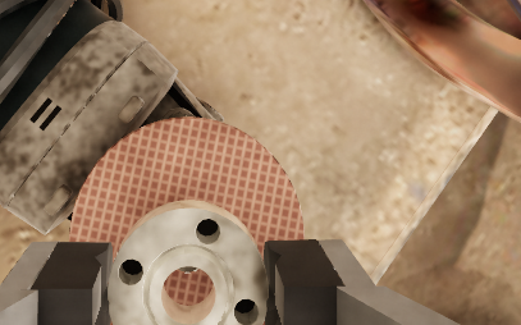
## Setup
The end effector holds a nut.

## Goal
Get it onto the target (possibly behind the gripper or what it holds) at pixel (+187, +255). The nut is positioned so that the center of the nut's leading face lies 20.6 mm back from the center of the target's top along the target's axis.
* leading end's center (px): [188, 278]
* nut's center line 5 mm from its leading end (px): [188, 292]
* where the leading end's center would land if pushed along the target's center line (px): [188, 238]

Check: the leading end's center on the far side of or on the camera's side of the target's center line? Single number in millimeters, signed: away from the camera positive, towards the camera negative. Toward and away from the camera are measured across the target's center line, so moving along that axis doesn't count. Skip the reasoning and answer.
-4.0

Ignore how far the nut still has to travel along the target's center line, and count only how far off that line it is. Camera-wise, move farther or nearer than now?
Farther

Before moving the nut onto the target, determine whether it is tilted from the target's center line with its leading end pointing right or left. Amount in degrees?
0 deg

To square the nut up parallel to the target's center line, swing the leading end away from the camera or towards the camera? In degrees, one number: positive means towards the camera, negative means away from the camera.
-1
